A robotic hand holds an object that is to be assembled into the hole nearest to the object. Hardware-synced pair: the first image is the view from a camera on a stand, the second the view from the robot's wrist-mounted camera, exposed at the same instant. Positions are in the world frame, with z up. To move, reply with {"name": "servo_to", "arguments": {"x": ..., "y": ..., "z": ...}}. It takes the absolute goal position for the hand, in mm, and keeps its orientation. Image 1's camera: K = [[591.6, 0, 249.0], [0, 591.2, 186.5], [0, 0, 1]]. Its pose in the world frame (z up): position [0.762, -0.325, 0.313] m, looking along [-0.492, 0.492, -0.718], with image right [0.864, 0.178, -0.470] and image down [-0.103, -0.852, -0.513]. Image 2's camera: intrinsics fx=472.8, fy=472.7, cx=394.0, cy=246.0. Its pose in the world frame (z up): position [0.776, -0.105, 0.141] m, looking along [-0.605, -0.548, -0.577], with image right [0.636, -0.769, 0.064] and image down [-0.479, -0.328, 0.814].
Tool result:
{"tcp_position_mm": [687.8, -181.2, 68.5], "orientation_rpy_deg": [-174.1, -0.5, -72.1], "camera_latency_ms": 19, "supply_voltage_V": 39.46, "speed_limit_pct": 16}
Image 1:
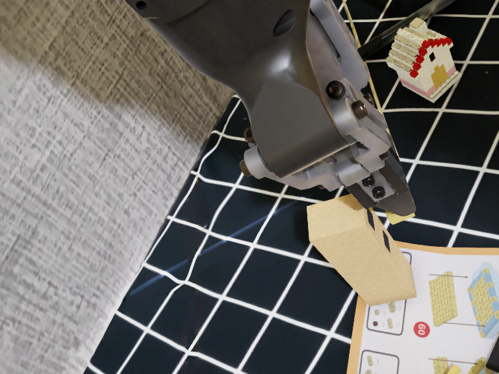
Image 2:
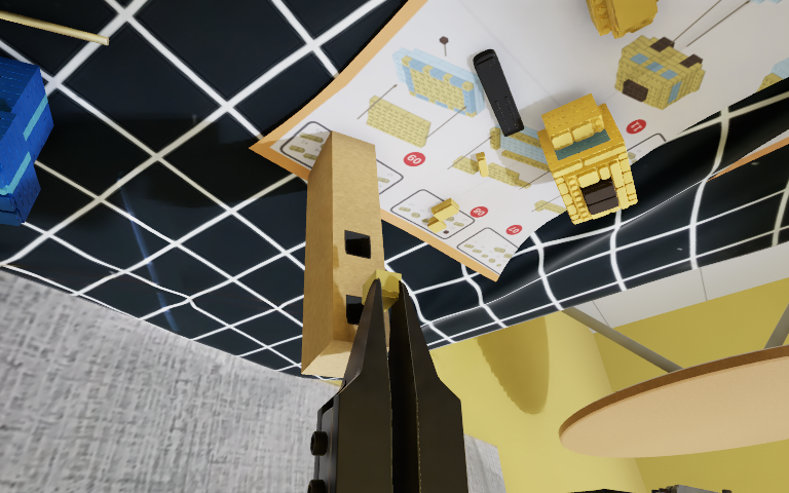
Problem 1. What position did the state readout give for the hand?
[687.8, -181.2, 68.5]

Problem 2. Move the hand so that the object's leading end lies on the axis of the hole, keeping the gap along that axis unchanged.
{"name": "servo_to", "arguments": {"x": 687.7, "y": -180.7, "z": 68.4}}

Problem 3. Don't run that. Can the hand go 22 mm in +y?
{"name": "servo_to", "arguments": {"x": 687.8, "y": -159.2, "z": 68.5}}
